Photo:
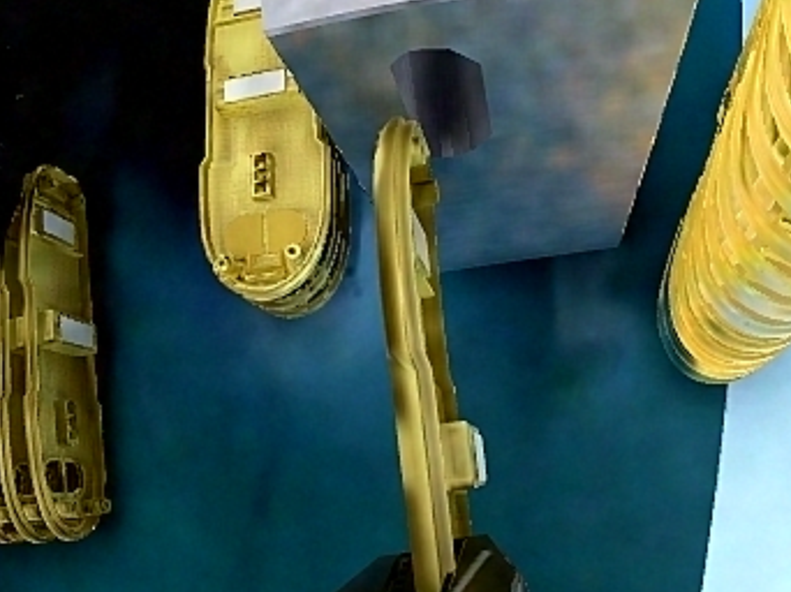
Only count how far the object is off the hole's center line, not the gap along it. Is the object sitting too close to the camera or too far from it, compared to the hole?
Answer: Too far
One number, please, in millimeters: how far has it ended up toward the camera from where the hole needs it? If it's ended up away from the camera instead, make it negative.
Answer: -1.7 mm
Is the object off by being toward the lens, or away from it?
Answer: Away from the lens, 1.7 mm.
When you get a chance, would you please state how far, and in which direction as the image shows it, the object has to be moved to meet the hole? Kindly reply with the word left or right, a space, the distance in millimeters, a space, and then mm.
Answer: right 6.6 mm
